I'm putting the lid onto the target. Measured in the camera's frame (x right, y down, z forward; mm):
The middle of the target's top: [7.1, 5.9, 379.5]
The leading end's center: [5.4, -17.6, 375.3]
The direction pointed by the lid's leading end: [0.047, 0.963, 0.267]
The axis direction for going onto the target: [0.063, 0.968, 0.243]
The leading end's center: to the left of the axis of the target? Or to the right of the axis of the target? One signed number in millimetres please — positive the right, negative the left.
0
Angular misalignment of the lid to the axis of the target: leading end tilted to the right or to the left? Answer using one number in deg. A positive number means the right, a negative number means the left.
-1
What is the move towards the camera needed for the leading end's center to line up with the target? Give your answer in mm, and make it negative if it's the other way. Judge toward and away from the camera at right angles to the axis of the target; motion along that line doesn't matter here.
2
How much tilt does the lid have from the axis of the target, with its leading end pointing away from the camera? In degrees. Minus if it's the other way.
1
